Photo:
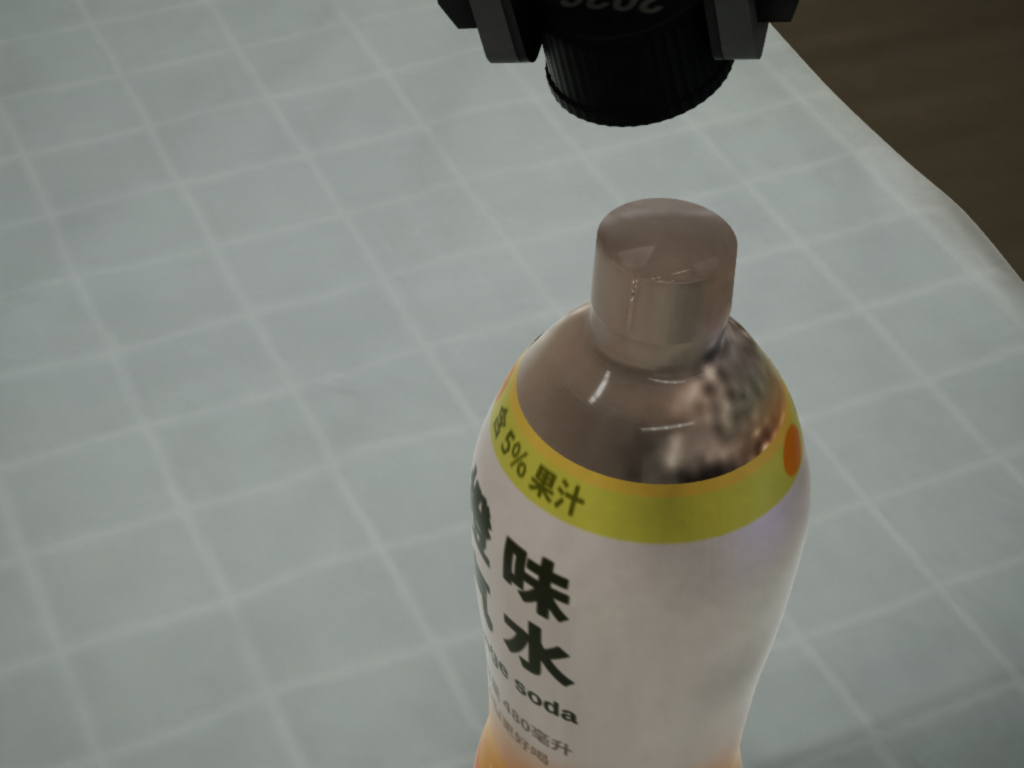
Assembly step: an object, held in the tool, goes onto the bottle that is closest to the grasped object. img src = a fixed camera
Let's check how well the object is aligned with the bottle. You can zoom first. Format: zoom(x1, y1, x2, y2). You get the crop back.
zoom(340, 0, 860, 520)
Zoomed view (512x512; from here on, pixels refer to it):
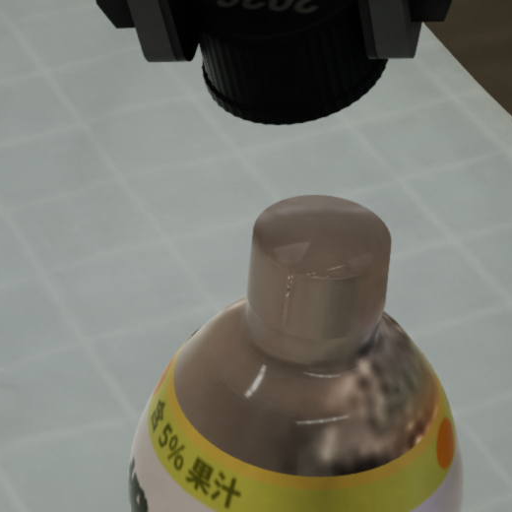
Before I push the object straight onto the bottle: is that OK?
No. Swing the object's back end 14° right and 9° away from the camera, pivoting on its leading end. Move the object 0.76 cm right and 0.52 cm away from the camera. Then push it straight on.
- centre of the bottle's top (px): (322, 236)
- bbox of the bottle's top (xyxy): [252, 194, 391, 279]
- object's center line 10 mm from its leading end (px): (286, 14)
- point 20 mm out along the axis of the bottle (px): (333, 143)
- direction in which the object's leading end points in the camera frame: [0.21, 0.64, 0.74]
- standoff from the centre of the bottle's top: 3.88 cm
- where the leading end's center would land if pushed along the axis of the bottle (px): (277, 249)
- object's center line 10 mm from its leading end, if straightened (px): (301, 8)
